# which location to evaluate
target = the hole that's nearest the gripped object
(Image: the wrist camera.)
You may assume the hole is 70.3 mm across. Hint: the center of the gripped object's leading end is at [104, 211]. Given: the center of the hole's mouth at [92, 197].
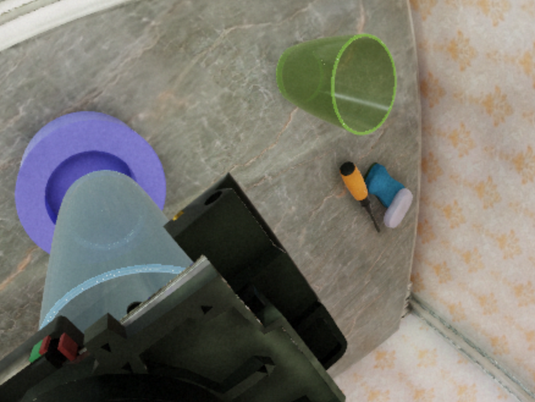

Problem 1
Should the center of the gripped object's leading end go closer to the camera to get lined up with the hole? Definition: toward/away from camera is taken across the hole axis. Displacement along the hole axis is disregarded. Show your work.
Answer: Leading end at [104, 211], hole at [92, 197]
Gap along the axis ≈ 3.7 mm
Pushed straight in, it lands at [103, 209]
Its miss has a component of 14.7 px farther from the camera
Scale that way ≈ 1.24 px/mm
Offset = 14.7 / 1.24 = 11.9 mm
So: Yes
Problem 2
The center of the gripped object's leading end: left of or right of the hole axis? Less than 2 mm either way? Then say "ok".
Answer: Right
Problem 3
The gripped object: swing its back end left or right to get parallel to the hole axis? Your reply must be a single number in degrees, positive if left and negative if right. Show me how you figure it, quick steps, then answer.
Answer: Leading end at [104, 211]
50 mm back along its center line: [112, 244]
If it were straight, that would be at [117, 243]
The difference has a component of 4.9 px left
At about 1.62 px/mm, that's 4.9 / 1.62 = 3.0 mm
Its back end leans asin(3.0 / 50) = 3° that way, so its leading end points right
So: -3
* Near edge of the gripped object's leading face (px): [90, 172]
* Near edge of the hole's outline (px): [76, 153]
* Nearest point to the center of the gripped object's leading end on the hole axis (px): [93, 199]
